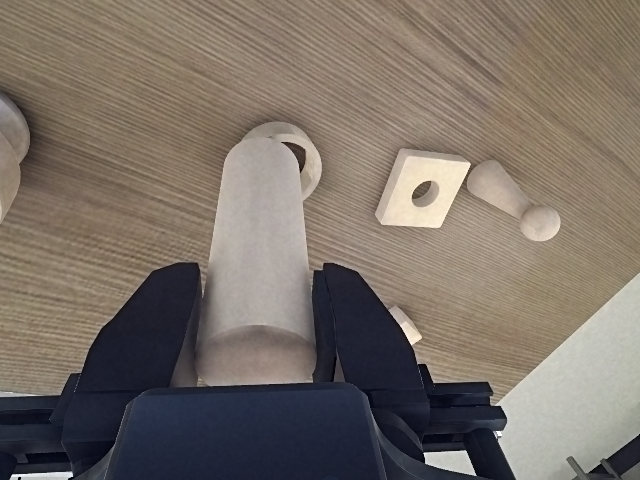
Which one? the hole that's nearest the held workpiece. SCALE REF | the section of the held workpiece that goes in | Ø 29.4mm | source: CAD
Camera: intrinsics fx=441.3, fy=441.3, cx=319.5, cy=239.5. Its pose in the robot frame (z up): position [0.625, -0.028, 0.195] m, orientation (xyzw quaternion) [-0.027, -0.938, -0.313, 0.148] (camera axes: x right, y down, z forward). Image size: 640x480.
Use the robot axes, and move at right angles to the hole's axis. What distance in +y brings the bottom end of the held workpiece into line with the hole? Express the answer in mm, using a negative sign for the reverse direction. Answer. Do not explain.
20.4

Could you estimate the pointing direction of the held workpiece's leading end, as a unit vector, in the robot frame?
[-0.21, -0.06, -0.98]

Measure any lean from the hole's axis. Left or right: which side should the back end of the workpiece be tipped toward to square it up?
Right

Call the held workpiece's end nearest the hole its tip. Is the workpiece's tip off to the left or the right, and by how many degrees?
The right, 13°

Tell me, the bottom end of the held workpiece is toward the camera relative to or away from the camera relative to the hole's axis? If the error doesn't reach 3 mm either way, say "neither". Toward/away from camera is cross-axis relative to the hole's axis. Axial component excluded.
toward

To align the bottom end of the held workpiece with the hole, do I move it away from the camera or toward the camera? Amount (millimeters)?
24.6 mm away

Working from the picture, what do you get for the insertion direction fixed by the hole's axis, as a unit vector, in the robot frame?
[0.00, 0.00, -1.00]
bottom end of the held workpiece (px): (261, 170)
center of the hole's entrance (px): (281, 174)
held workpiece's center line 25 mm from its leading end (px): (260, 207)
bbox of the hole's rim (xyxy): [248, 142, 314, 202]
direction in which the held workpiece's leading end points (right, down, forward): [-0.08, -0.64, 0.76]
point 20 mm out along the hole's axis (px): (292, 194)
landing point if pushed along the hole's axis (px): (247, 137)
